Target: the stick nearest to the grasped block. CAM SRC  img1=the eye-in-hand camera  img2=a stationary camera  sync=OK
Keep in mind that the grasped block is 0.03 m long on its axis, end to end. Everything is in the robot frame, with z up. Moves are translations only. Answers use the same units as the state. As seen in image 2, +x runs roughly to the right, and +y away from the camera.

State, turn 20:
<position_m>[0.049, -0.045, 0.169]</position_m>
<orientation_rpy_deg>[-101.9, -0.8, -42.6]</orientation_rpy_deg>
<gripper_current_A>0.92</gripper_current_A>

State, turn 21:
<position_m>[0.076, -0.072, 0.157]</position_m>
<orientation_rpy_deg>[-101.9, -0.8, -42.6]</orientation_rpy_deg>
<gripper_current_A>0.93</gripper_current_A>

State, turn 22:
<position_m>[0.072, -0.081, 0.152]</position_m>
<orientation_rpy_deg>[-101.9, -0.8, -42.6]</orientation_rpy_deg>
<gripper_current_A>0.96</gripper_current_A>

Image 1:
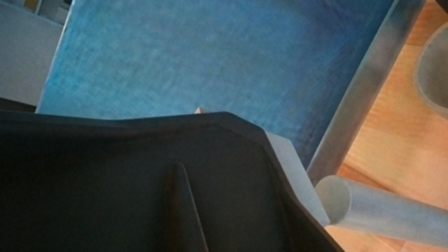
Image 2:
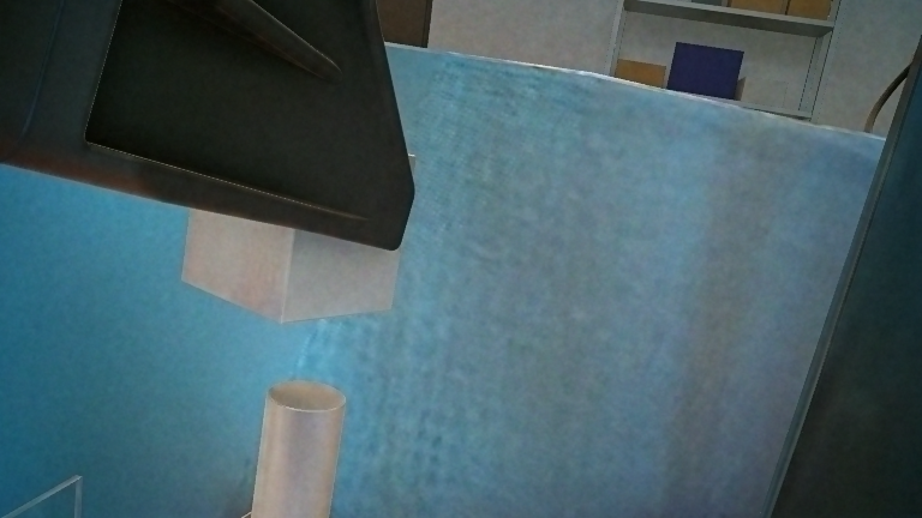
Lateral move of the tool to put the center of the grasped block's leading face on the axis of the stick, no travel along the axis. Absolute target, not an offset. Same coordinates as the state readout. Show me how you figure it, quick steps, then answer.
Now at [0.072, -0.081, 0.152]
Move by [0.006, -0.002, 0.000]
x: 0.072 + 0.006 = 0.078
y: -0.081 - 0.002 = -0.083
z: 0.152 + 0.000 = 0.152
Final answer: [0.078, -0.083, 0.152]
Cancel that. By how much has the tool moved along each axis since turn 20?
[0.023, -0.036, -0.017]
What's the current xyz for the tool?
[0.072, -0.081, 0.152]
